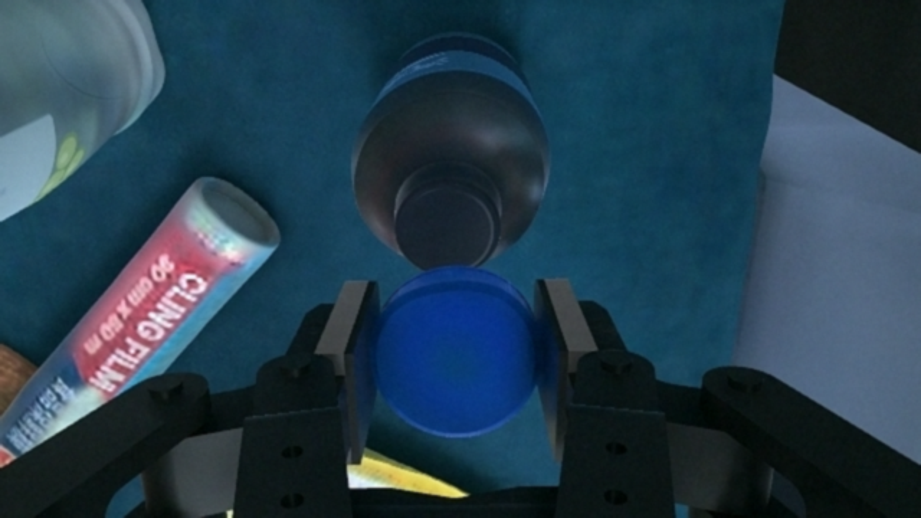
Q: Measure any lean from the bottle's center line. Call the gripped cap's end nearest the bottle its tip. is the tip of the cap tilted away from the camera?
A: yes
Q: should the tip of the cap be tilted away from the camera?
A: no
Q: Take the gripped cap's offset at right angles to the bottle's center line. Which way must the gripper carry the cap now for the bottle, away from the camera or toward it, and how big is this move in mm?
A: Toward the camera, 7.8 mm.
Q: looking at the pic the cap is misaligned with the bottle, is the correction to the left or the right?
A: to the left
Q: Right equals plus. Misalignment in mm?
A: 2.1 mm
